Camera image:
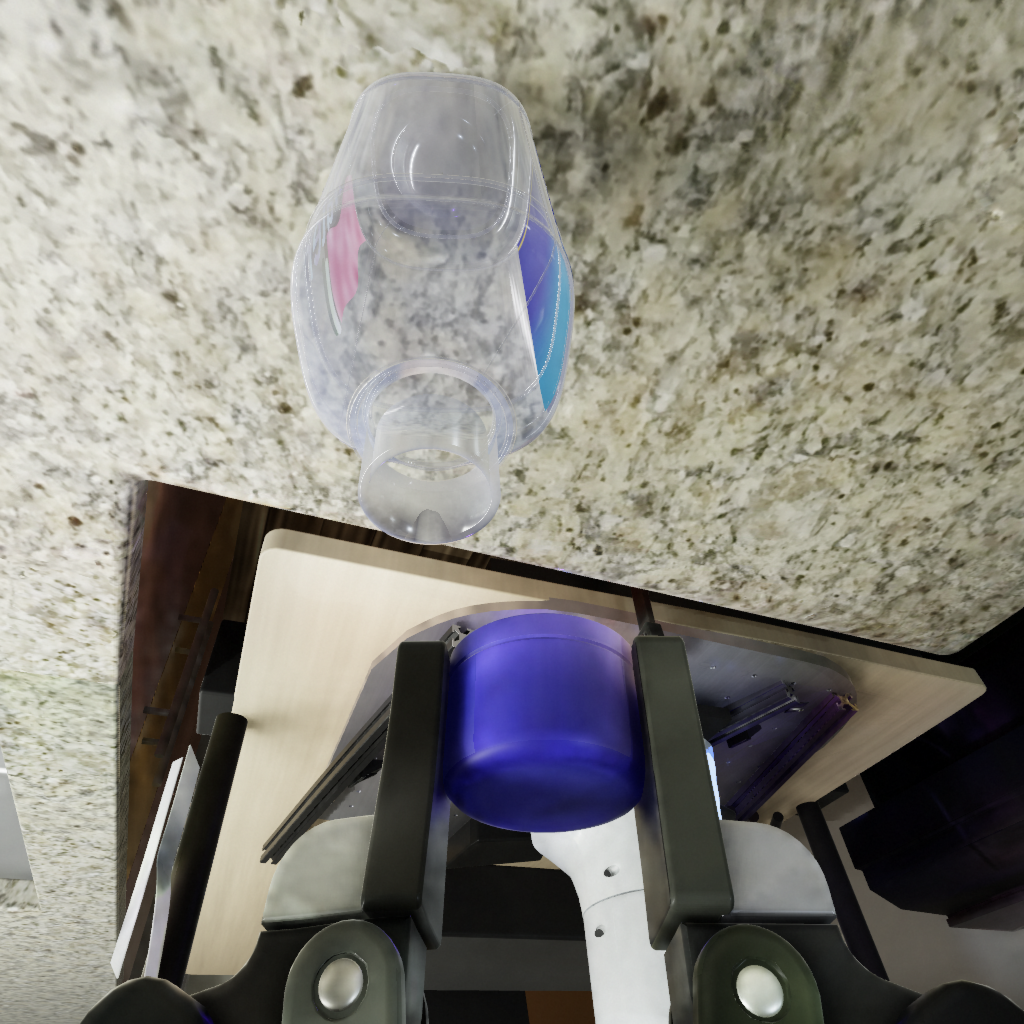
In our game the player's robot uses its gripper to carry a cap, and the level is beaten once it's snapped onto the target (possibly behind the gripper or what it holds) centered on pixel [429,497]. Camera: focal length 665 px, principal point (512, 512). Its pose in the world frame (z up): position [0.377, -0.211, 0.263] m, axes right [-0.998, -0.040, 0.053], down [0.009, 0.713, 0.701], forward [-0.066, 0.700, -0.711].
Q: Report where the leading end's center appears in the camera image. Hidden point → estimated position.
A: (542, 668)
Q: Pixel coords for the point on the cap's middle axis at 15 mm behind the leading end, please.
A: (544, 755)
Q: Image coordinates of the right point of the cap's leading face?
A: (635, 669)
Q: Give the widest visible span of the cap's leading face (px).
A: 187
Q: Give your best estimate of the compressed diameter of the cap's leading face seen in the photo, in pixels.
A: 104
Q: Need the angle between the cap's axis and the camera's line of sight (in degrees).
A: 57.4
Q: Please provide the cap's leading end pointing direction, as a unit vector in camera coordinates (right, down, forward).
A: [0.01, -0.70, 0.72]
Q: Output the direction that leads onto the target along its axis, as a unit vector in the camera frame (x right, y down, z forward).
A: [-0.05, -0.70, 0.71]
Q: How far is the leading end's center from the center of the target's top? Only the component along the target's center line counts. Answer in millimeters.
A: 27 mm
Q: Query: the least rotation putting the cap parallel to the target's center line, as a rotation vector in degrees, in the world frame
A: [0, -3, 0]
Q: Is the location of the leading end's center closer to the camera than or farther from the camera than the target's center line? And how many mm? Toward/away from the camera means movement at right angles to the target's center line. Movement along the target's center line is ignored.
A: 14 mm farther
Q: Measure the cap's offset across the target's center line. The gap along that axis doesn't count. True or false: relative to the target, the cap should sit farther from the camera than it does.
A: False
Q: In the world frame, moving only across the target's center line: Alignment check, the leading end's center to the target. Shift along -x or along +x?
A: +x
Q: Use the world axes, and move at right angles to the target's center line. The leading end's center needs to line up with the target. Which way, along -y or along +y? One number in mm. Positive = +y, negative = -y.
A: -14
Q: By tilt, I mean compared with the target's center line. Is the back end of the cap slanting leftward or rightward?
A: It slants leftward.
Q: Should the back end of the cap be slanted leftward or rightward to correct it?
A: It should be slanted rightward.
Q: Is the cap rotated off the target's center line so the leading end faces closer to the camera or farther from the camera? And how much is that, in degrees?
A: 0.5° farther
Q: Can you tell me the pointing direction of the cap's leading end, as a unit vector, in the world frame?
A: [-0.06, 0.01, -1.00]
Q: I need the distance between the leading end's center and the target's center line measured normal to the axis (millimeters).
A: 23
